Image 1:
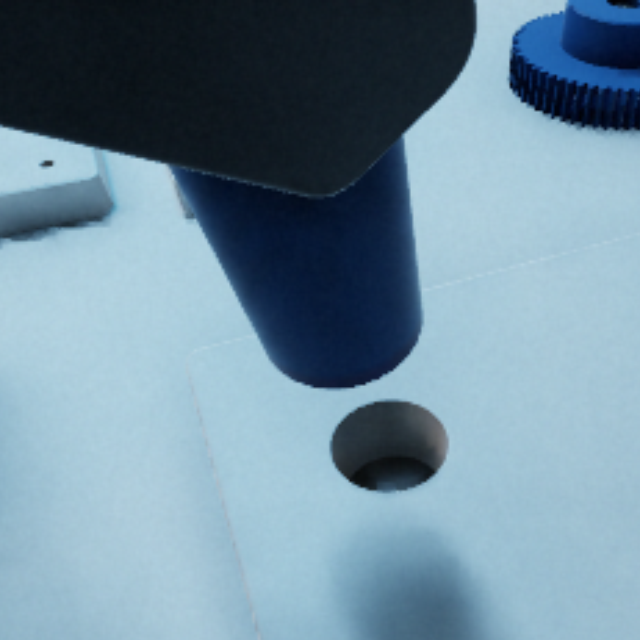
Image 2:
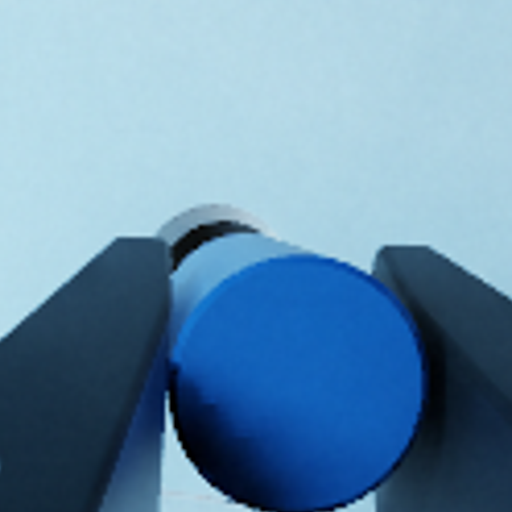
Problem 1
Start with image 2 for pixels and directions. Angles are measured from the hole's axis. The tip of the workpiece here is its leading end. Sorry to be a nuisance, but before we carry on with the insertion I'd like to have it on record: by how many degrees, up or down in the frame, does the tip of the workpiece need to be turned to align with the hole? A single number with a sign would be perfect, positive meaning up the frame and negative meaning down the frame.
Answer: -9°

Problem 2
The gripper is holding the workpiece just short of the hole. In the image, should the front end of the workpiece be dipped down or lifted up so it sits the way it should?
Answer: down

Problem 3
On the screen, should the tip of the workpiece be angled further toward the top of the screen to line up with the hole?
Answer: No

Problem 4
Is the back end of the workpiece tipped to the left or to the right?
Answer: right

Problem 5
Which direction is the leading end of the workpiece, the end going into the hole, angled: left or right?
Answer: left

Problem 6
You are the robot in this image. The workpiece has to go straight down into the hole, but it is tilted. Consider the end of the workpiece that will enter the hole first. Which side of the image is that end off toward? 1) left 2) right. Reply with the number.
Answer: 1

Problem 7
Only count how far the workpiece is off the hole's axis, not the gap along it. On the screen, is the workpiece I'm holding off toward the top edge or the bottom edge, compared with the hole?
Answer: bottom

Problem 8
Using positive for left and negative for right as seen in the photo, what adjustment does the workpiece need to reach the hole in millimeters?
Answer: +5 mm

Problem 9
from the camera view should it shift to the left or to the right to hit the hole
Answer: to the left
